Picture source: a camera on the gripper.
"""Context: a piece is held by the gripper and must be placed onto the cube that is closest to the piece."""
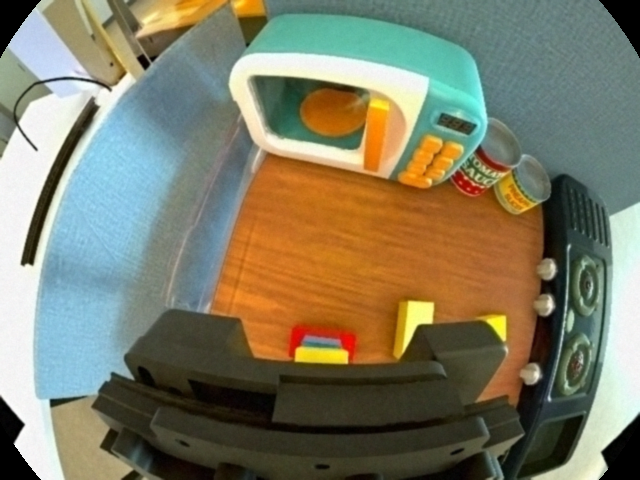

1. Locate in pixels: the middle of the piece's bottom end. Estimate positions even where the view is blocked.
[320, 368]

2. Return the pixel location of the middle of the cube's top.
[319, 362]

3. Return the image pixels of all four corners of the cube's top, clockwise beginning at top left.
[301, 340], [342, 346], [336, 383], [296, 378]

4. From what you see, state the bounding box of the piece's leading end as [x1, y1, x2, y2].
[296, 346, 344, 389]

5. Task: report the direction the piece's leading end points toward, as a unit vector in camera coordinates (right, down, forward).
[-0.01, 0.38, 0.92]

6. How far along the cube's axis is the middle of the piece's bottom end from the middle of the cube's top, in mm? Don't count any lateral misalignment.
Can't tell exactly when looking along the axis: probably 0 to 16 mm. A look from the side would settle it.

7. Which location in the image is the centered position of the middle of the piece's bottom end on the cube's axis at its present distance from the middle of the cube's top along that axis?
[318, 366]

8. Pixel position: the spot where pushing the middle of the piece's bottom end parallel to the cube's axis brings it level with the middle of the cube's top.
[320, 365]

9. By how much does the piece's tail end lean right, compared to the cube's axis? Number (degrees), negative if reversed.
1

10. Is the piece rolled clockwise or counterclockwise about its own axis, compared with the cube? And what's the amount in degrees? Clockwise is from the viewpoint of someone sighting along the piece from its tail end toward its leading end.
counterclockwise, 4 degrees

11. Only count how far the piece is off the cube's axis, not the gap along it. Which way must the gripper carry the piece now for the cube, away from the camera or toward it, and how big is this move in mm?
Toward the camera, 1.7 mm.

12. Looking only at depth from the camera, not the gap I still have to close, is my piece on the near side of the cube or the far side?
It's on the far side.
